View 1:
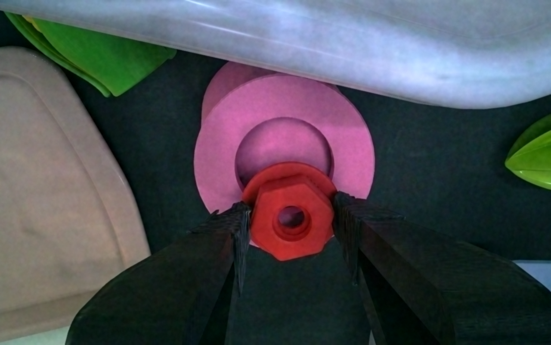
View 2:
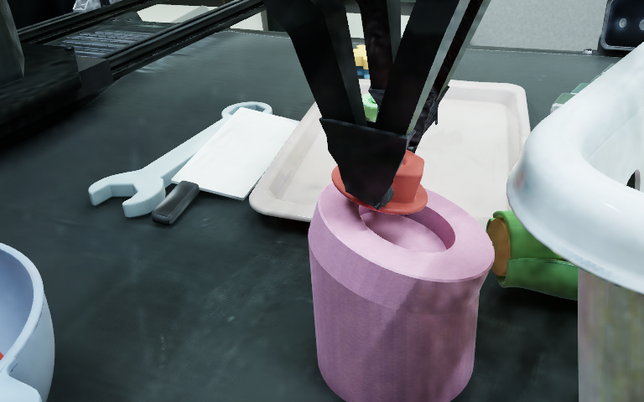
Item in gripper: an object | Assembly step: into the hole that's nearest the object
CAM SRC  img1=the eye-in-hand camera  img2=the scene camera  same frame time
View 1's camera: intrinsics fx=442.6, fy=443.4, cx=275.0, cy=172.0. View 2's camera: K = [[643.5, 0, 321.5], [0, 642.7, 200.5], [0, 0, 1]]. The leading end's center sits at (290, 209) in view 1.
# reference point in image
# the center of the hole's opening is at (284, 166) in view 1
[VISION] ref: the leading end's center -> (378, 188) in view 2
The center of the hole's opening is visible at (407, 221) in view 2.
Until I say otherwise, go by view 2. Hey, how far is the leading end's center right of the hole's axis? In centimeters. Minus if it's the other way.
-1.32
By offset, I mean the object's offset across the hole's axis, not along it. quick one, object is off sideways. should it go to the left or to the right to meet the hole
to the right
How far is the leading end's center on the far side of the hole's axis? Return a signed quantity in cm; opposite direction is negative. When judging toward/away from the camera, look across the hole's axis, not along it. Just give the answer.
+0.05
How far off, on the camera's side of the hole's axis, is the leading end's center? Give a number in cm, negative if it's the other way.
-0.05
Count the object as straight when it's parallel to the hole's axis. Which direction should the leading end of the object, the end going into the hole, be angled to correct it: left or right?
left
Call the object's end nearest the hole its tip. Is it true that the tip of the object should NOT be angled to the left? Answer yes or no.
no
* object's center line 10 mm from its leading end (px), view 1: (291, 220)
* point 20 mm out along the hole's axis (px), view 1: (286, 181)
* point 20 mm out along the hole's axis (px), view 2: (426, 173)
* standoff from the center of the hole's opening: 0.82 cm
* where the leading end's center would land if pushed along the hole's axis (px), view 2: (371, 208)
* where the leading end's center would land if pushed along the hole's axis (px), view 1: (289, 202)
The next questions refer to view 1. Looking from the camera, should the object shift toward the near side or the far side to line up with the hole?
Near side
